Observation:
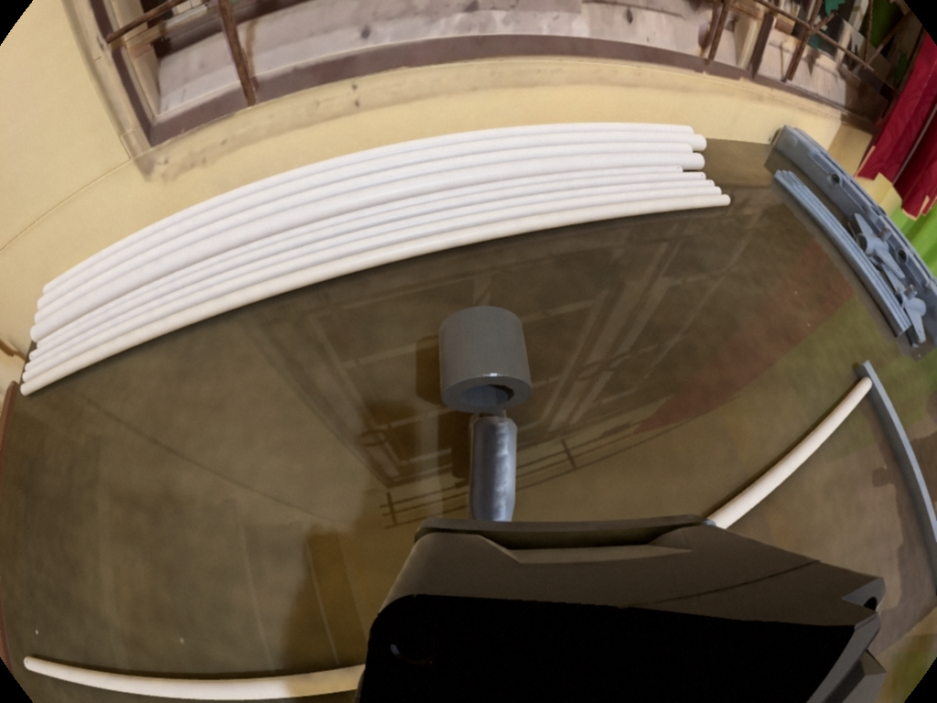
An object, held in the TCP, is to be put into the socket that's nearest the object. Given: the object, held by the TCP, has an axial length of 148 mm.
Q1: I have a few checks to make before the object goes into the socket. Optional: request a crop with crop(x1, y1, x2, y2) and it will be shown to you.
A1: crop(400, 300, 620, 520)
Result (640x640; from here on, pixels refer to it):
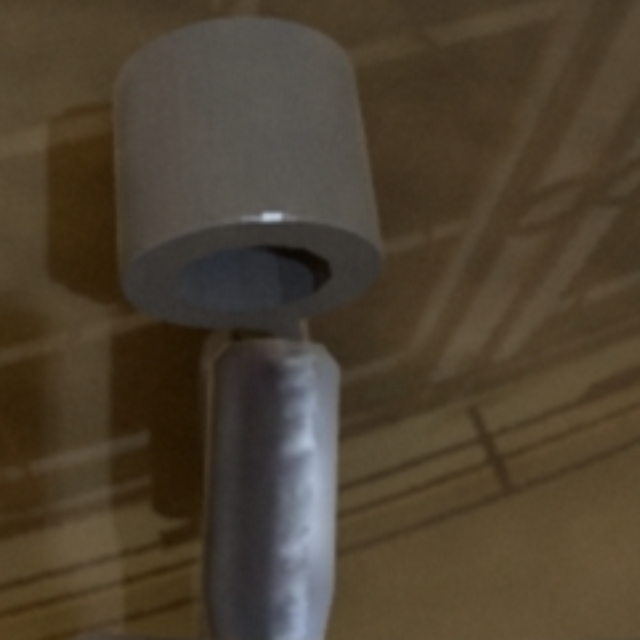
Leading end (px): [274, 345]
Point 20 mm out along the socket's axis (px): [266, 425]
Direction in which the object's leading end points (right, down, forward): [0.03, -0.95, 0.30]
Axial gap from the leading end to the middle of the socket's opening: 9 mm
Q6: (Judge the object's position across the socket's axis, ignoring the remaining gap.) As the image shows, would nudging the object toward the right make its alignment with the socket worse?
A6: Yes
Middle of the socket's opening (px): [252, 280]
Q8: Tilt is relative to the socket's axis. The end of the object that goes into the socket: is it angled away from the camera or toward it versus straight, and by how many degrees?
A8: Toward the camera, 13°
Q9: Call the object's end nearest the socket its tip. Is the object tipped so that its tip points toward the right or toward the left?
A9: Its tip points toward the right.
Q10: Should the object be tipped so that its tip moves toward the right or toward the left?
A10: Its tip should move toward the left.
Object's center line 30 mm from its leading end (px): [269, 577]
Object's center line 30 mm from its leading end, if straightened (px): [296, 574]
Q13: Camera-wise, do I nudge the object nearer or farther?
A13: nearer
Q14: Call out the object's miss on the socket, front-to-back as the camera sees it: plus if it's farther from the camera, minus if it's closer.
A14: +2 mm
